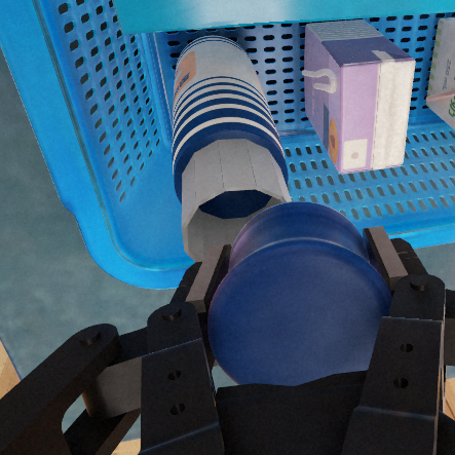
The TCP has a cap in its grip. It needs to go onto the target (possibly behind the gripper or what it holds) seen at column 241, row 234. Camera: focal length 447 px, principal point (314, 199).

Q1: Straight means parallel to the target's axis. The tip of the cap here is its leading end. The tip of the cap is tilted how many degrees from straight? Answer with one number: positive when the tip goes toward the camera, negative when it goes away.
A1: -17°
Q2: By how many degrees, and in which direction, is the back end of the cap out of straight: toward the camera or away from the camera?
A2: 17°, toward the camera
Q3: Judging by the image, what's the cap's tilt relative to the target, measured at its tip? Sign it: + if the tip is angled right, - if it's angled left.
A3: 7°
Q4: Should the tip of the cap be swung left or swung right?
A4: It should be swung left.
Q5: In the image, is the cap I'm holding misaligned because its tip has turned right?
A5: Yes
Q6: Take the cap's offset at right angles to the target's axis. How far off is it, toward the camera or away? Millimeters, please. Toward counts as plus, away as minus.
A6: -7.1 mm
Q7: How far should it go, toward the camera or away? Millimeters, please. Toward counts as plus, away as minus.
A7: +7.1 mm
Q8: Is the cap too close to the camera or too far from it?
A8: Too far
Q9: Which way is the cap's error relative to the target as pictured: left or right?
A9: Right
